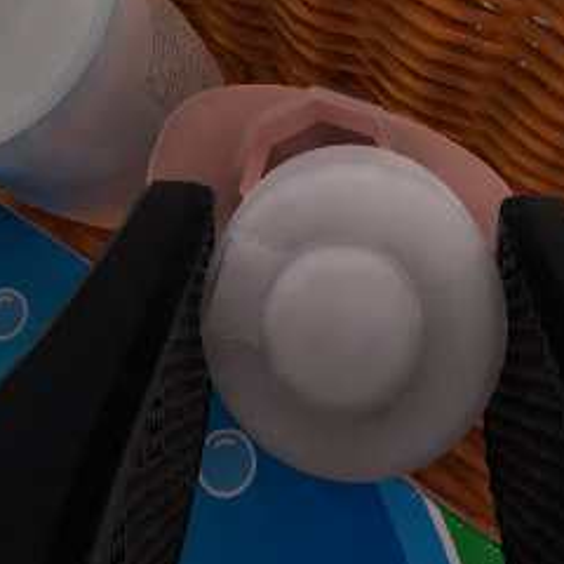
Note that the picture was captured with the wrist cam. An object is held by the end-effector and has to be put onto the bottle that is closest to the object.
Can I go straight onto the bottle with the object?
No. Tilt the object's rear end 14° toward the top of the picture, pivoting on its bottom. Move the object 3 mm to the left and 9 mm toward the top of the picture. Then slide it straight on.

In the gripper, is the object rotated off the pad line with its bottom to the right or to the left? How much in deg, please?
1° right

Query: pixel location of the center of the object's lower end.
[351, 278]

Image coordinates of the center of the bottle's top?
[322, 183]

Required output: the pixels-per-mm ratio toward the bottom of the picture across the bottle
9.9

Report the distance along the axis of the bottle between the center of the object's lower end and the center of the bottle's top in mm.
Hard to tell from nearly end-on: about 3 to 14 mm. A side view would help.

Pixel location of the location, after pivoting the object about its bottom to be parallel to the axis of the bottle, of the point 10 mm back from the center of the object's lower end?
[349, 276]

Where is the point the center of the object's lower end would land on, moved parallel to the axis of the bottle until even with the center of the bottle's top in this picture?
[352, 280]

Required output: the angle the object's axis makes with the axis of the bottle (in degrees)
14
